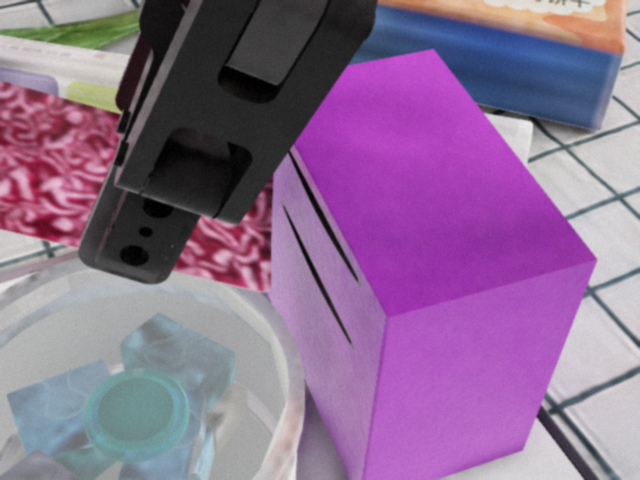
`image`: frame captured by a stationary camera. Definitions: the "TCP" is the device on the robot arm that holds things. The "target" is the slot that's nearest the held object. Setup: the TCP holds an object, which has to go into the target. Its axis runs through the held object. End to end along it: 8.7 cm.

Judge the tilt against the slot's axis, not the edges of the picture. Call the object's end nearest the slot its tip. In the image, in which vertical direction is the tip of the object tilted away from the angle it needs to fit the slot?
Down
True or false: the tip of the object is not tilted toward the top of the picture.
True
